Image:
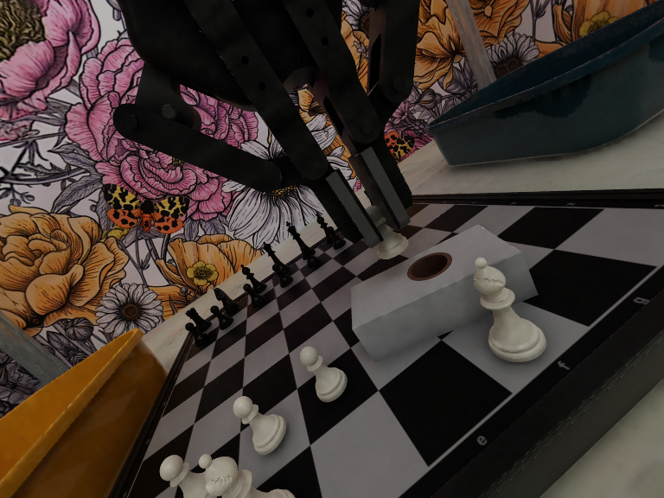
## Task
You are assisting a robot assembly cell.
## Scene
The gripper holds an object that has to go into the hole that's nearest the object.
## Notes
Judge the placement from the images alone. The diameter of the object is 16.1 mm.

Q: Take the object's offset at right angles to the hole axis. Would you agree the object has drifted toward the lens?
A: No
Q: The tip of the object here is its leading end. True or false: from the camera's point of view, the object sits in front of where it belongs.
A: False
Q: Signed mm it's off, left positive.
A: 11.1 mm
